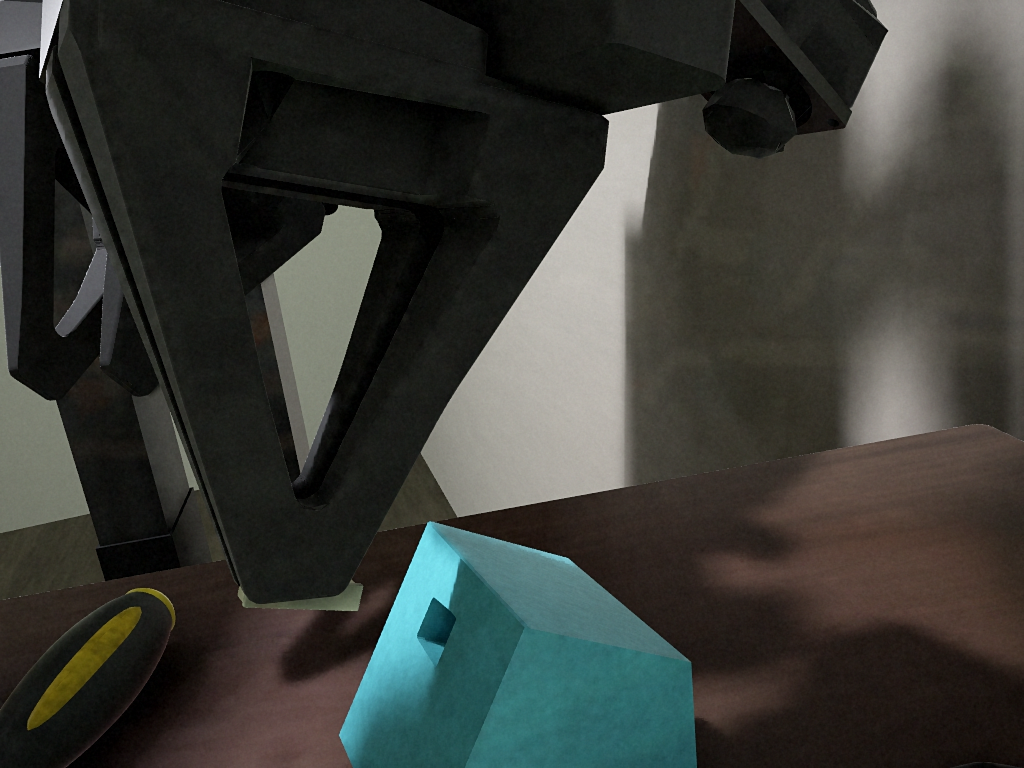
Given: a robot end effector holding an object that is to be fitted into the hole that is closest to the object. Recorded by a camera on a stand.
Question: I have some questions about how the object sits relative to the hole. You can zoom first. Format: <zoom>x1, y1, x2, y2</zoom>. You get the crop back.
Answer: <zoom>310, 520, 540, 750</zoom>
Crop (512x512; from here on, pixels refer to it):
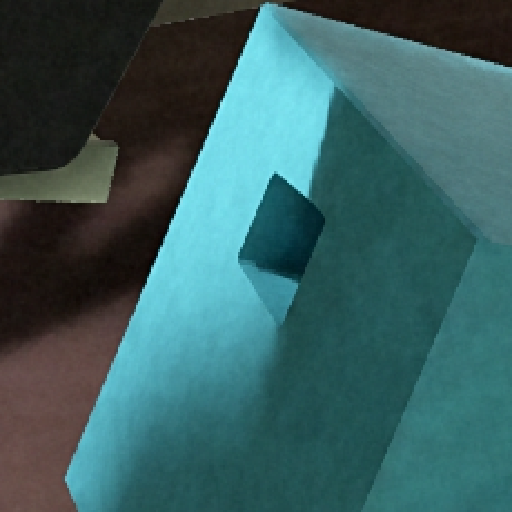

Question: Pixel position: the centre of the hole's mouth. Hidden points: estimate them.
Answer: (279, 241)

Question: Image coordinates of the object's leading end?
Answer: (100, 163)

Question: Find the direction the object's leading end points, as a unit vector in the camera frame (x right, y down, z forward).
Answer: [0.82, 0.18, 0.54]

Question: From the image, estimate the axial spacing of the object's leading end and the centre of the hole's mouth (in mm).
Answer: 16.9 mm

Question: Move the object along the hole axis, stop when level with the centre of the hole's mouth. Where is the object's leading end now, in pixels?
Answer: (304, 205)

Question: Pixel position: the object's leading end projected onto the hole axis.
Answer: (76, 201)

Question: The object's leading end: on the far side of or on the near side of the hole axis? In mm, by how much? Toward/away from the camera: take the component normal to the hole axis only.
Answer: Near side, 2.7 mm

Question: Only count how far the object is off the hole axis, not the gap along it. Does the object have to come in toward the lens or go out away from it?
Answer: out

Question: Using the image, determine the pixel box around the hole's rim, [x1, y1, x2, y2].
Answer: [239, 173, 324, 327]

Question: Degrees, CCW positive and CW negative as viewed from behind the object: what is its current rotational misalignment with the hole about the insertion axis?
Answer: 8°

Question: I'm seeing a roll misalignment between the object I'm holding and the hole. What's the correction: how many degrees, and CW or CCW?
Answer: 8° CW

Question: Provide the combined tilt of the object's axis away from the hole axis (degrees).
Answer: 8 deg
